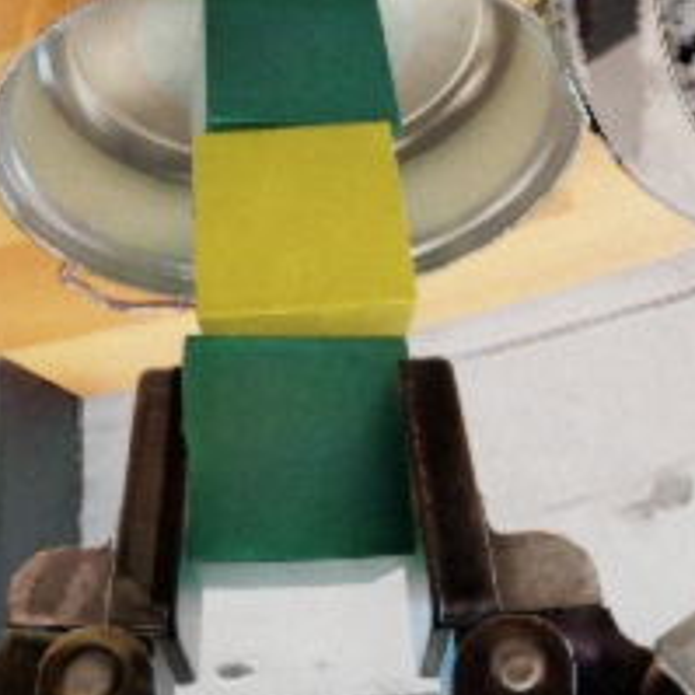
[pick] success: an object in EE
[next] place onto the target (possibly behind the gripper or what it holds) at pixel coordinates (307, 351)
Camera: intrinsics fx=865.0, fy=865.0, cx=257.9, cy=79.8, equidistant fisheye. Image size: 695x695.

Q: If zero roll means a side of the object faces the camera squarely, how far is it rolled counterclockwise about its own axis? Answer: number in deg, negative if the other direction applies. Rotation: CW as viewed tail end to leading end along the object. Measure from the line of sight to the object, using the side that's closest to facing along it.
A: -9.7
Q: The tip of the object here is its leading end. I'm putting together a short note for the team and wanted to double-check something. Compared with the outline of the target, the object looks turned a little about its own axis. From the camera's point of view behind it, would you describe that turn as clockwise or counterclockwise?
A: Clockwise
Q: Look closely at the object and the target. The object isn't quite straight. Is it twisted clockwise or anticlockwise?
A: clockwise
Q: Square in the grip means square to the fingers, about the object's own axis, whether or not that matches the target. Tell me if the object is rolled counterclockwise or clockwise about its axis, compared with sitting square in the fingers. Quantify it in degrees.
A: clockwise, 10.6 degrees
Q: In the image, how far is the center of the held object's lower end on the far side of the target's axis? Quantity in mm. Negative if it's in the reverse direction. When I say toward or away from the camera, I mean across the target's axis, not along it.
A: 0.4
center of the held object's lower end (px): (281, 374)
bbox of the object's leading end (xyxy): [174, 332, 408, 405]
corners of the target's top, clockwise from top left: (193, 316), (420, 301), (398, 376), (214, 389)
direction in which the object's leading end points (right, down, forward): [-0.04, -0.76, 0.64]
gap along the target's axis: 3.1 mm
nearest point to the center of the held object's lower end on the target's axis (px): (308, 371)
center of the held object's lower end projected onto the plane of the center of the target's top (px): (280, 354)
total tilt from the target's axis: 0.9 degrees
